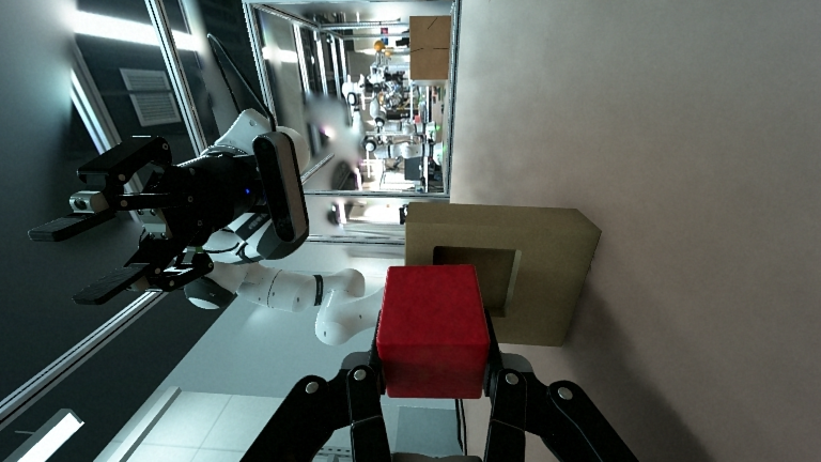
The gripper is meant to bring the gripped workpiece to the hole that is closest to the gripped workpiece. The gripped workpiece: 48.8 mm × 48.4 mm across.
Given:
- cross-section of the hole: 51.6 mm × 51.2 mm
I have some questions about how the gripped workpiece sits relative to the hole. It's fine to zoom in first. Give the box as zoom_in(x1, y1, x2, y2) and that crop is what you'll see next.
zoom_in(320, 122, 660, 462)
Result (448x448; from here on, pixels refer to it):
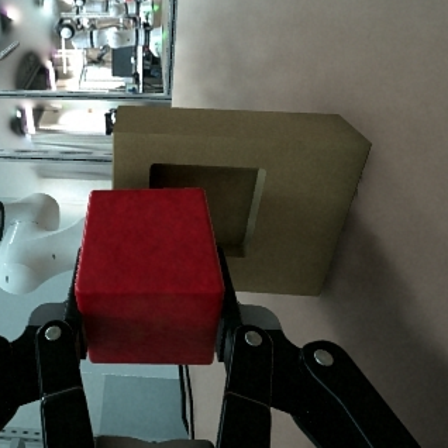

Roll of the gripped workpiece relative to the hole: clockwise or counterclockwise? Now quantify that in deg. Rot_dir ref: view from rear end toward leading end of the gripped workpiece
Counterclockwise, 4°

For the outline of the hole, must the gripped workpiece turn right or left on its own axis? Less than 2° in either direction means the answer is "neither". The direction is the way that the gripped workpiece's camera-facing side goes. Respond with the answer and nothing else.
Right

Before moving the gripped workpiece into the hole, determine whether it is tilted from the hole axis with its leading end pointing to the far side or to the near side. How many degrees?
Near side, 9°

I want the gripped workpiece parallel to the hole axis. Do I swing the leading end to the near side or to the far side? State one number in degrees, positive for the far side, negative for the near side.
9

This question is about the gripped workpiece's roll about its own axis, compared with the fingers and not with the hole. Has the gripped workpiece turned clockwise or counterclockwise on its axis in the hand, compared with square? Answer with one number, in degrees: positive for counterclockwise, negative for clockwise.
1
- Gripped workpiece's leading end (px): x=147, y=226
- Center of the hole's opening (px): x=201, y=213
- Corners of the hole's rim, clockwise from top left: x=150, y=163, x=267, y=168, x=247, y=257, x=144, y=251
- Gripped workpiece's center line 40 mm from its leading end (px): x=149, y=307
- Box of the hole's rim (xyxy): [144, 163, 267, 257]
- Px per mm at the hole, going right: 2.2
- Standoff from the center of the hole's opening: 0.0098 m
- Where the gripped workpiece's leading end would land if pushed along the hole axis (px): x=147, y=213
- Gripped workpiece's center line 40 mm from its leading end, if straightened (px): x=147, y=297
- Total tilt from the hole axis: 9°
